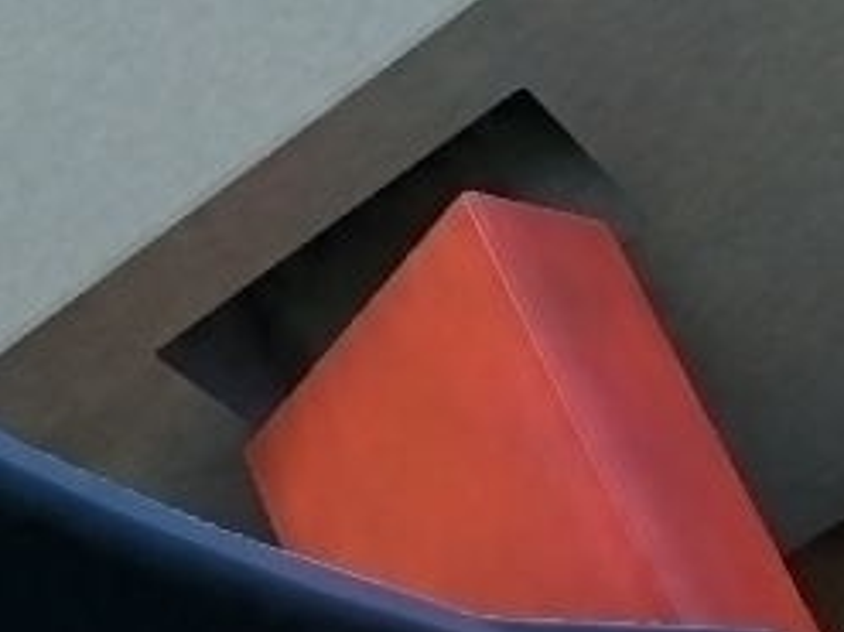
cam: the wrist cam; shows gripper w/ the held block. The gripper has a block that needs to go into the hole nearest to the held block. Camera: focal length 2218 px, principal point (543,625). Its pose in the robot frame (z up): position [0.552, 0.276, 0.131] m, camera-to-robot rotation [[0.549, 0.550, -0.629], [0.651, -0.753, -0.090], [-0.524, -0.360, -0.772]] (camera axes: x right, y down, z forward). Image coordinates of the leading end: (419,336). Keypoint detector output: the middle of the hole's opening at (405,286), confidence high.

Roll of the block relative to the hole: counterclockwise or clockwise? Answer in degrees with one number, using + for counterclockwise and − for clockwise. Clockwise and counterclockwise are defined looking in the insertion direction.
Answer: 20.6
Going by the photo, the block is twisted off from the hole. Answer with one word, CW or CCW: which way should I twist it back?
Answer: CW
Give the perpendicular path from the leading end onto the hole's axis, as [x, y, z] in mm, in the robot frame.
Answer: [0.1, 0.2, -0.4]
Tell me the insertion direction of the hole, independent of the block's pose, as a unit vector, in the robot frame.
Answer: [-0.94, 0.35, 0.00]
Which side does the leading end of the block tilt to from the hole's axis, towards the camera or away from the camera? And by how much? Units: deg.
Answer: 9.0 deg towards
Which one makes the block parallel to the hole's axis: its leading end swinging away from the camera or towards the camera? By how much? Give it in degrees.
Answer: 9.0 deg away
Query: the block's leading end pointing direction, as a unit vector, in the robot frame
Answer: [-0.93, 0.34, 0.17]
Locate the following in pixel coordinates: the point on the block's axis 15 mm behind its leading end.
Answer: (497,508)
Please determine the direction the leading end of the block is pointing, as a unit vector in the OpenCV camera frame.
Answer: [-0.38, -0.83, 0.42]
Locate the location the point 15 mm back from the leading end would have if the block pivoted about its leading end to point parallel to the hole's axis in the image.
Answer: (477,496)
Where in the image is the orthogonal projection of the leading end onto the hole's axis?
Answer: (423,337)
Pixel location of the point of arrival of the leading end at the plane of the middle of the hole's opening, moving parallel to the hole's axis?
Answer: (400,285)
